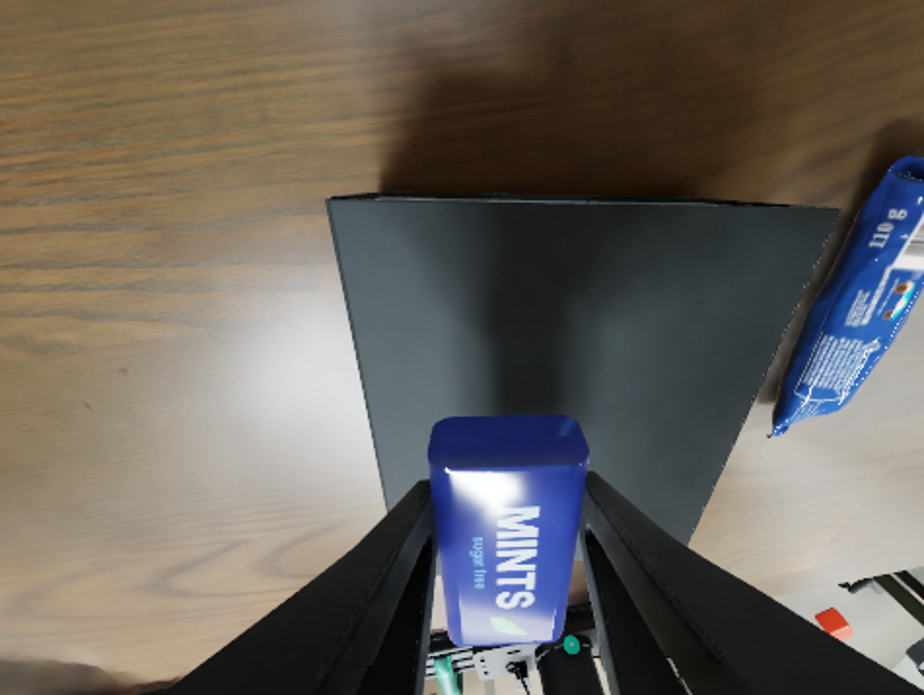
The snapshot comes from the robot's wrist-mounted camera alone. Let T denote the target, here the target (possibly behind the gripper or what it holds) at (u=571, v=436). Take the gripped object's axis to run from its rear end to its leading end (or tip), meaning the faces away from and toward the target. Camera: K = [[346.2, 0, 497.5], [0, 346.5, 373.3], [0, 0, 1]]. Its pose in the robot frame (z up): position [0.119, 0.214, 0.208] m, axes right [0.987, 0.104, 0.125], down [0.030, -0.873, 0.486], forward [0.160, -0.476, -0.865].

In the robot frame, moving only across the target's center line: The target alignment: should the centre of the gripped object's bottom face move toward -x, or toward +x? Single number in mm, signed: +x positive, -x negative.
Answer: 40.5
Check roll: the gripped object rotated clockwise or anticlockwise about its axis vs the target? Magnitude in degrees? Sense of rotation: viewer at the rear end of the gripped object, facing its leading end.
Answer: anticlockwise, 1°
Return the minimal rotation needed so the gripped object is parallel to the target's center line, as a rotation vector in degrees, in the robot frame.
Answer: [2, 5, 0]
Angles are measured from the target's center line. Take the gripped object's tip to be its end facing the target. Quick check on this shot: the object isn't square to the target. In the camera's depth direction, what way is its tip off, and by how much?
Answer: Away from the camera, 4°
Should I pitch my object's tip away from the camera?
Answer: No.
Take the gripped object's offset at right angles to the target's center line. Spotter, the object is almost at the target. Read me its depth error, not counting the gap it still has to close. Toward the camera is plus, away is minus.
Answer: +22.7 mm
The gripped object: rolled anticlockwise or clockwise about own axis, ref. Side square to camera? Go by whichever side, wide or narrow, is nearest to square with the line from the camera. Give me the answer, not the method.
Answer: clockwise
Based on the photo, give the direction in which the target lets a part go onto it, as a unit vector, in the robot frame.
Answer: [0.00, 0.00, -1.00]
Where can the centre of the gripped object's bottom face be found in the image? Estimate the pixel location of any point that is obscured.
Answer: [504, 510]
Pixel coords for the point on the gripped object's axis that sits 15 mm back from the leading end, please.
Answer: [507, 551]
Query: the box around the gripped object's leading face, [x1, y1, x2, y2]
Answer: [441, 412, 567, 584]
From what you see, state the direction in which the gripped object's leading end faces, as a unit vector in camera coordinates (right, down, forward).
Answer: [-0.04, -0.45, 0.89]
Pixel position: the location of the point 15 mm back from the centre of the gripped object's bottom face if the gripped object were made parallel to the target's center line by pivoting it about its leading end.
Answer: [511, 552]
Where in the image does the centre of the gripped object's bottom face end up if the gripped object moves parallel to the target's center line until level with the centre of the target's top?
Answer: [489, 423]
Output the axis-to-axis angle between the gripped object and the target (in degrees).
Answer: 5°
